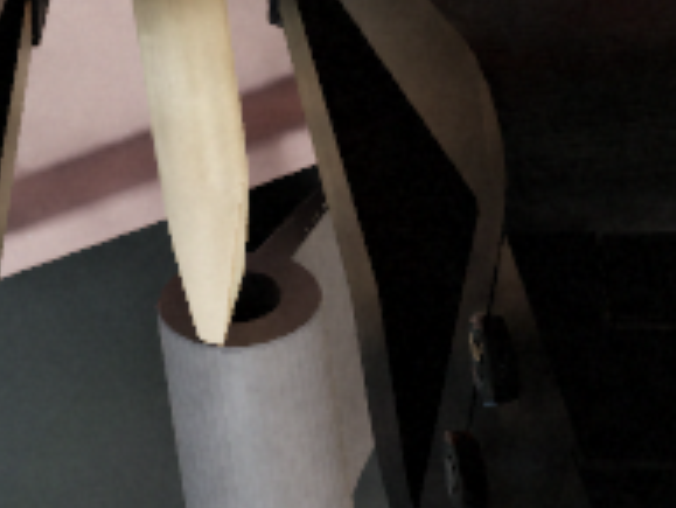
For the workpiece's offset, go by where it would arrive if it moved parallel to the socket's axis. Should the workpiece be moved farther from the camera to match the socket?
Yes

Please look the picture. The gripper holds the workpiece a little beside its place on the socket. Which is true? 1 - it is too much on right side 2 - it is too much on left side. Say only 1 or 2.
2

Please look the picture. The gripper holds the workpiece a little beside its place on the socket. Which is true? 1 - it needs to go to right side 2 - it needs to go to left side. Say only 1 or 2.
1

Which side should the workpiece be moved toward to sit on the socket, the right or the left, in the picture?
right

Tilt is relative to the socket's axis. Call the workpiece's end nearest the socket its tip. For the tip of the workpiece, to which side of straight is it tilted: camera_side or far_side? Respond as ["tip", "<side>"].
["tip", "far_side"]

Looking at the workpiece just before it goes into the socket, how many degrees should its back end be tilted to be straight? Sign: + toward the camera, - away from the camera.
-18°
